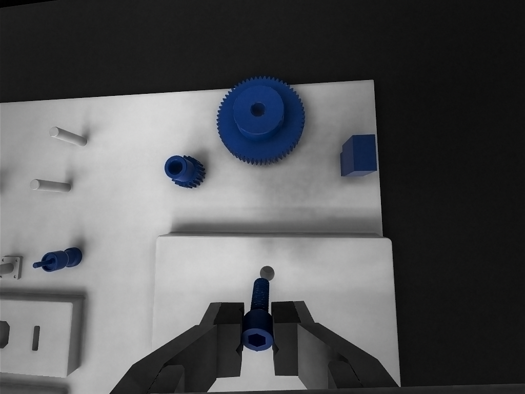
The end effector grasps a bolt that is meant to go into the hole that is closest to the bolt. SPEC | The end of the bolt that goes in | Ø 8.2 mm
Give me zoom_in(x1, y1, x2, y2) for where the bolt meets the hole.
zoom_in(210, 240, 320, 350)
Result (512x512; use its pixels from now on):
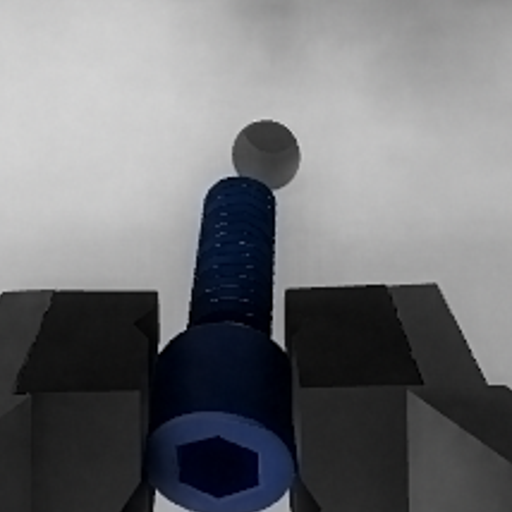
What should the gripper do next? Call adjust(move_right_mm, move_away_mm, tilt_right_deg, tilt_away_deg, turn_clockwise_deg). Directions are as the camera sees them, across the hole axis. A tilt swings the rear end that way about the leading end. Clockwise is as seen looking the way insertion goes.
adjust(2.1, 0.0, -5, -23, 0)
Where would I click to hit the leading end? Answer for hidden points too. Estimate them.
(240, 200)
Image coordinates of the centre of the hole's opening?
(266, 155)
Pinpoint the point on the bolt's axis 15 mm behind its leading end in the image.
(230, 322)
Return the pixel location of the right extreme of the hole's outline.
(299, 162)
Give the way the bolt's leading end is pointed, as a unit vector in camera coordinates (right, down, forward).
[0.06, -0.31, 0.95]
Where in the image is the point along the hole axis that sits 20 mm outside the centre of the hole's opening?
(256, 220)
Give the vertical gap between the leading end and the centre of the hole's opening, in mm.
16.0
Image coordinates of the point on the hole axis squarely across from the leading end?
(258, 204)
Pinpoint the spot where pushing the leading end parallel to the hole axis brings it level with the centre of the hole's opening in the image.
(250, 151)
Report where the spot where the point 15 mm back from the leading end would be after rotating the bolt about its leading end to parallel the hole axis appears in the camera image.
(226, 265)
